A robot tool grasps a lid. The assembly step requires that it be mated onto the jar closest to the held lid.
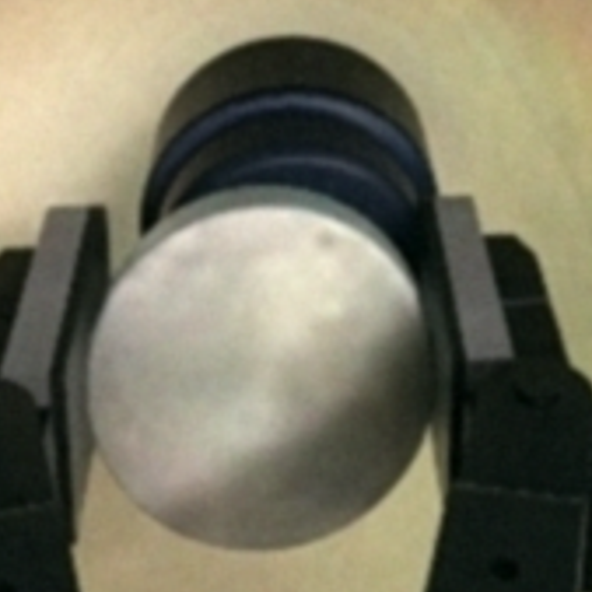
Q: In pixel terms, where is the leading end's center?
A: x=263, y=347
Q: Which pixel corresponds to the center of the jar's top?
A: x=292, y=275
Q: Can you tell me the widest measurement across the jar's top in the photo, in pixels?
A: 271
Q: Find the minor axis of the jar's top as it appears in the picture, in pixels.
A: 235
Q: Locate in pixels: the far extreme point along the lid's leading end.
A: x=262, y=509
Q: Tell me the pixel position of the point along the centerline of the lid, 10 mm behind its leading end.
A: x=262, y=374
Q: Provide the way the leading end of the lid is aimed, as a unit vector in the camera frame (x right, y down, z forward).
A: [-0.10, -0.05, 0.99]
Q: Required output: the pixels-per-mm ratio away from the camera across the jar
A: 7.0
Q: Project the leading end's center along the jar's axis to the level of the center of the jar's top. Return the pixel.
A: x=264, y=313
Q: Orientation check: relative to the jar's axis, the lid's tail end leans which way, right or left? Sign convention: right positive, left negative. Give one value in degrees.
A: 0
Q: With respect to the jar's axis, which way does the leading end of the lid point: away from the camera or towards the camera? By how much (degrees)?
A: 16 degrees away
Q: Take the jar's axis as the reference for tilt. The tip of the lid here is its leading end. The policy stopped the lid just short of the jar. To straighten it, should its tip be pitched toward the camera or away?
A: Its tip should be pitched toward the camera.
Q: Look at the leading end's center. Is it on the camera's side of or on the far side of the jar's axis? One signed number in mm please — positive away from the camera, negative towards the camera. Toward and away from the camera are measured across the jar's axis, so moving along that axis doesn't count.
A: 5.5
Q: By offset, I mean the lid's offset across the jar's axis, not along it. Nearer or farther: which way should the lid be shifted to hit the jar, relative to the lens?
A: Nearer
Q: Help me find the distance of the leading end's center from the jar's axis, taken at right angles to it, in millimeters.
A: 6.4
